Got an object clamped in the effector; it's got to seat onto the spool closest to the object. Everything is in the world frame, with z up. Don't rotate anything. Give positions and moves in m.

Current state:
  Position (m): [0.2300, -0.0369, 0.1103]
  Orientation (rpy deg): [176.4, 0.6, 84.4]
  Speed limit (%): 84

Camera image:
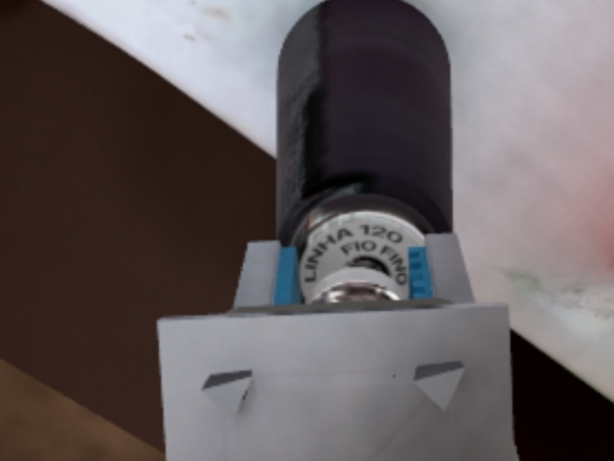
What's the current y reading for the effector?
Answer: -0.0369
